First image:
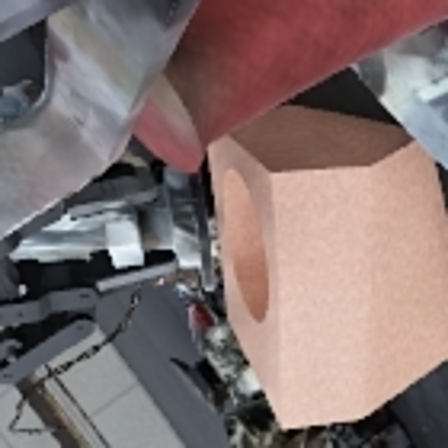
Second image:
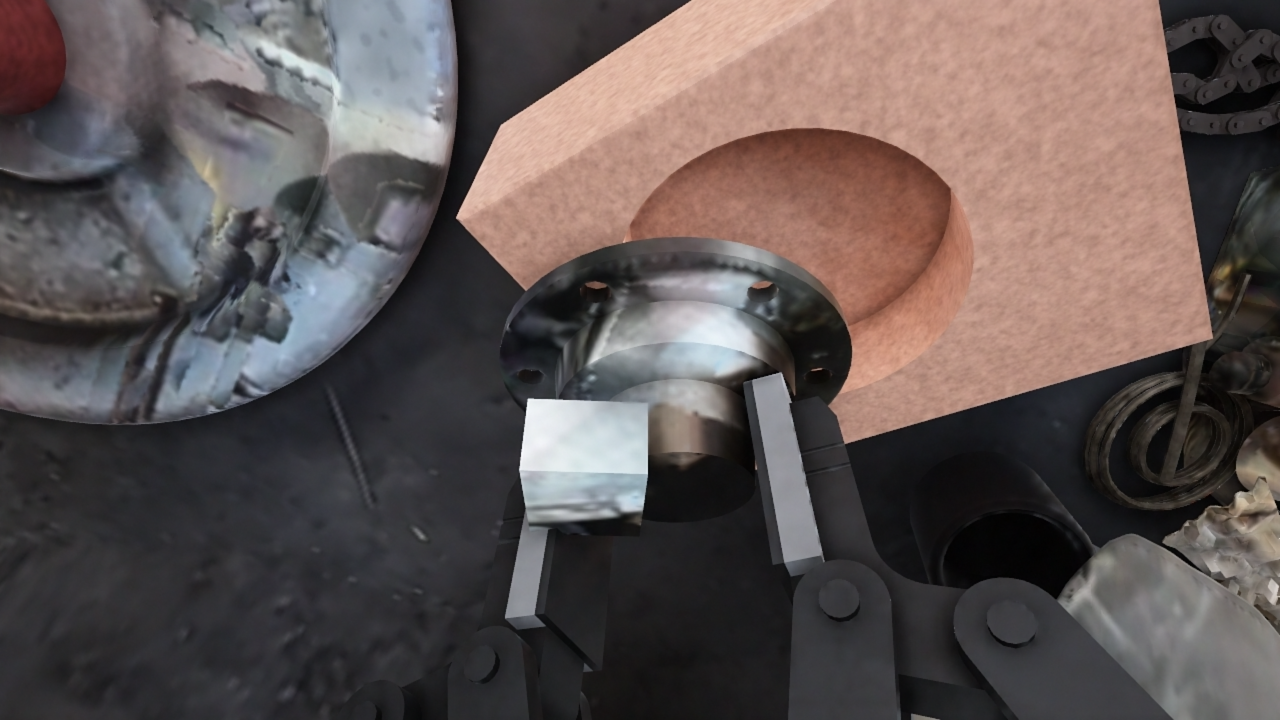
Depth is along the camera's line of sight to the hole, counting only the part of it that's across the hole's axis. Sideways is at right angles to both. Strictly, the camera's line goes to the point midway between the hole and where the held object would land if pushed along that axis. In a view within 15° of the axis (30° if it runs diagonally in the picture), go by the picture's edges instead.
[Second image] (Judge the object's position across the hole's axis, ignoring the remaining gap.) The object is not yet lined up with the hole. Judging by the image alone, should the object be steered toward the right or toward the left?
Toward the right
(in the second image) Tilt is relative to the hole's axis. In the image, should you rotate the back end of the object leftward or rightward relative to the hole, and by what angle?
Leftward, 5°
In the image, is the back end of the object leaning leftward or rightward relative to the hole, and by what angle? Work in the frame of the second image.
Rightward, 5°
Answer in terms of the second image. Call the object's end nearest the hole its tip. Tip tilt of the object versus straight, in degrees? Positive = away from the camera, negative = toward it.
-8°
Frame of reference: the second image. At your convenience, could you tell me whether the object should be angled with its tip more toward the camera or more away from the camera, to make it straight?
Away
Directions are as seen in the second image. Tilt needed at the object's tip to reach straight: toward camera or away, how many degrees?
Away, 8°
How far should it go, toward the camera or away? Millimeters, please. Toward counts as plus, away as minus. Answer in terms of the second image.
+4 mm
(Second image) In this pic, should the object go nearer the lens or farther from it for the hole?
Nearer
